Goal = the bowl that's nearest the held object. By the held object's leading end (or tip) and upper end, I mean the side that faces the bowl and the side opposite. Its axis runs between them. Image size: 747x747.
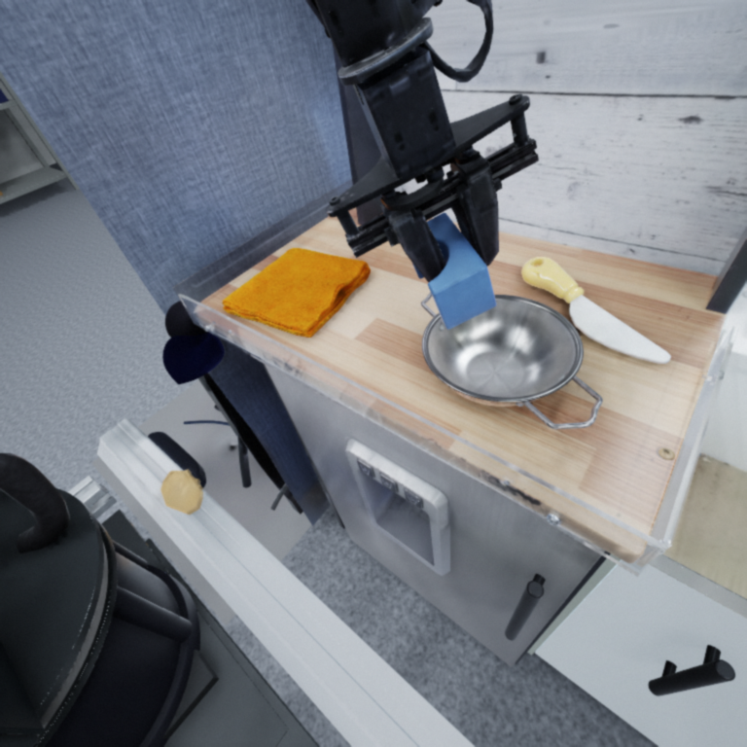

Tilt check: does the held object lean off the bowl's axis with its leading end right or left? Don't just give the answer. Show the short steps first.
Leading end at (453, 287)
10 mm back along its center line: (448, 275)
If it were straight, that would be at (453, 273)
The difference has a component of 4.2 px left
At about 1.76 px/mm, that's 4.2 / 1.76 = 2.4 mm
Its upper end leans asin(2.4 / 10) = 14° that way, so its leading end points right
Answer: Right

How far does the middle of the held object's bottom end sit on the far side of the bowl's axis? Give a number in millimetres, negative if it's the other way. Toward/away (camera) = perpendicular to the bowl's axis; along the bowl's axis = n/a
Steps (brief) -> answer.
Leading end at (453, 287), bowl at (498, 341)
Gap along the axis ≈ 36.5 mm
Pushed straight in, it lands at (452, 333)
Its miss has a component of 6.4 px away from the camera
Scale that way ≈ 1.04 px/mm
Offset = 6.4 / 1.04 = 6.2 mm
Answer: 6.2

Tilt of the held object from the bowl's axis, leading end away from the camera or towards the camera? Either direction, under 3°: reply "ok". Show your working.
Leading end at (453, 287)
10 mm back along its center line: (448, 275)
If it were straight, that would be at (453, 273)
The difference has a component of 1.6 px towards the camera
At about 1.0 px/mm, that's 1.6 / 1.0 = 1.6 mm
Its upper end leans asin(1.6 / 10) = 9° that way, so its leading end points away from the camera
Answer: Away
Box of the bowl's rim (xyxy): [427, 298, 577, 396]
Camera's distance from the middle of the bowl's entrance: 26.2 cm
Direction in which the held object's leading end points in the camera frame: [0.41, 0.54, 0.74]
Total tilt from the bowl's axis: 17°
